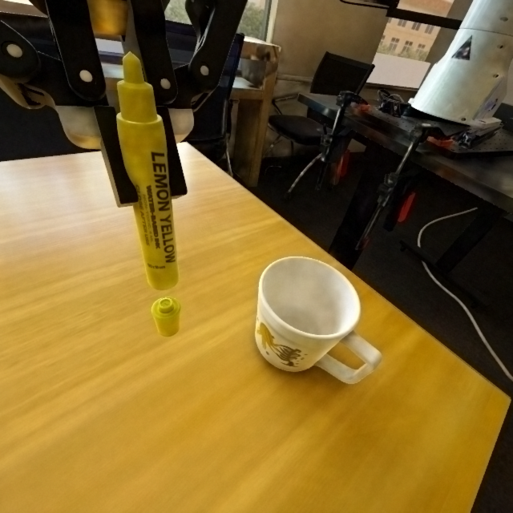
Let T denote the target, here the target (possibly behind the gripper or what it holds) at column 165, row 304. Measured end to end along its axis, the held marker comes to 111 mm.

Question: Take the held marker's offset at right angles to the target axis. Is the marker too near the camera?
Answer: No
